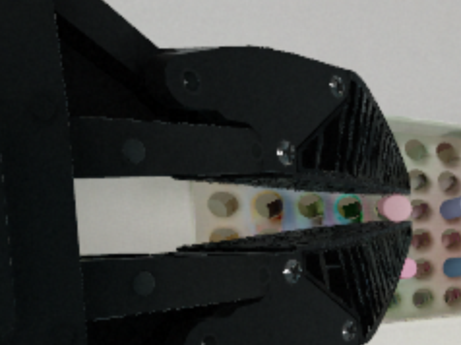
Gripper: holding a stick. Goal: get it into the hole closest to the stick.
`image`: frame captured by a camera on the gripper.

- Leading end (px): (389, 206)
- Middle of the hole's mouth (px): (385, 208)
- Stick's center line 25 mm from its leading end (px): (391, 207)
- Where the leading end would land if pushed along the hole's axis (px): (384, 208)
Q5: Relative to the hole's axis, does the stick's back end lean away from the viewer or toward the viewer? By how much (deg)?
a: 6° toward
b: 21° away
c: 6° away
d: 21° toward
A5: d
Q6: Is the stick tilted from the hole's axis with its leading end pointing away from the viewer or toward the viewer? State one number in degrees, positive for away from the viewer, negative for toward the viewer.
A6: 21
